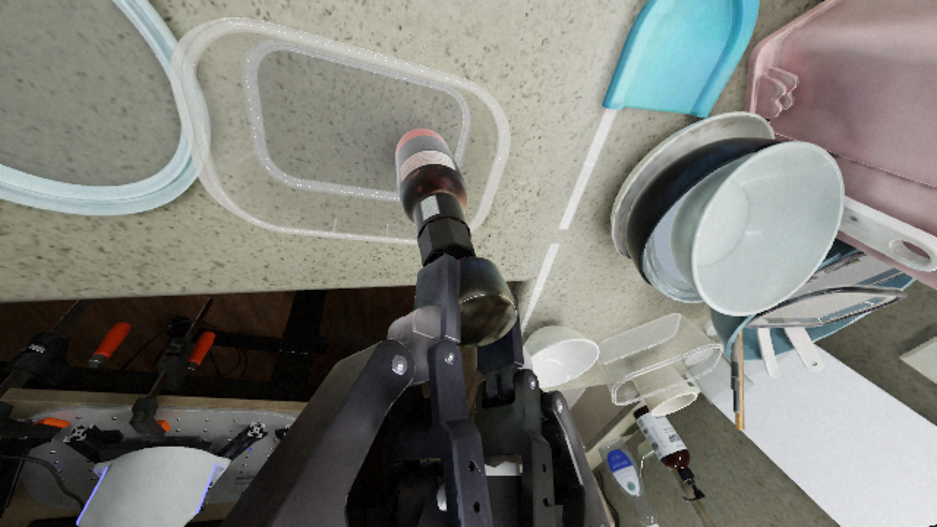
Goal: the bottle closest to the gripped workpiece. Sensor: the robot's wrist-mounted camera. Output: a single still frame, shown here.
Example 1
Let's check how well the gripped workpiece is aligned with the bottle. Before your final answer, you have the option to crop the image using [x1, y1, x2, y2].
[370, 220, 520, 370]
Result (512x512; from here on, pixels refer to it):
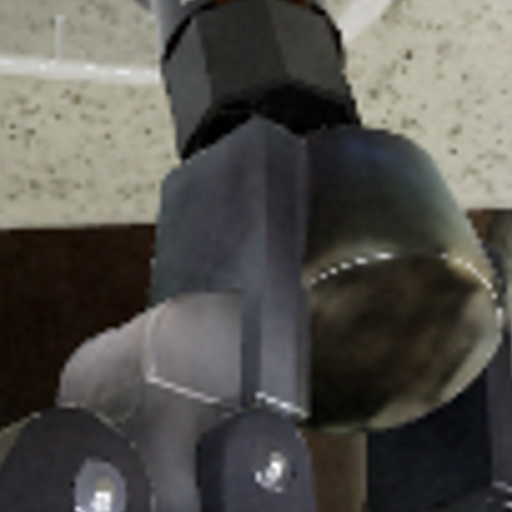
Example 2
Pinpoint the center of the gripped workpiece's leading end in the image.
(330,220)
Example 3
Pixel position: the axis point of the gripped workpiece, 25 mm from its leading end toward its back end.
(383,353)
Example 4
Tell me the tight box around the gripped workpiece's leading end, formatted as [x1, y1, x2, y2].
[210, 123, 444, 306]
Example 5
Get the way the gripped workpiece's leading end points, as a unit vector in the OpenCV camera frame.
[-0.26, -0.59, 0.76]
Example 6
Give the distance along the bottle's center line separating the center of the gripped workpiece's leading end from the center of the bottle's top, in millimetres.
12 mm
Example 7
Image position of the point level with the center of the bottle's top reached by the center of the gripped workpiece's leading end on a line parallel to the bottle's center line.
(314,165)
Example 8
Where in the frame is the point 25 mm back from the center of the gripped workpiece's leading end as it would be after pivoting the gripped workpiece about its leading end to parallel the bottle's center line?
(372,361)
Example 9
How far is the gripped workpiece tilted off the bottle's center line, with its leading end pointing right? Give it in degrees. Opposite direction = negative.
-3.5
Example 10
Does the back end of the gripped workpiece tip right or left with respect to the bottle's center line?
Right
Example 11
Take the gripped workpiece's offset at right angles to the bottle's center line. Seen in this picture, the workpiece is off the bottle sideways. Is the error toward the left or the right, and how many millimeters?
Toward the right, 5 mm
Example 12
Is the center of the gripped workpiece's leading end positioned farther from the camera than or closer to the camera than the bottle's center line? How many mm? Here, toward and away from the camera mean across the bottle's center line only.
Farther, 4 mm
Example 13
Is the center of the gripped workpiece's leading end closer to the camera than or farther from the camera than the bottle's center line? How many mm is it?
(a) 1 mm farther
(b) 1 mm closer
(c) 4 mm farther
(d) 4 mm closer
c
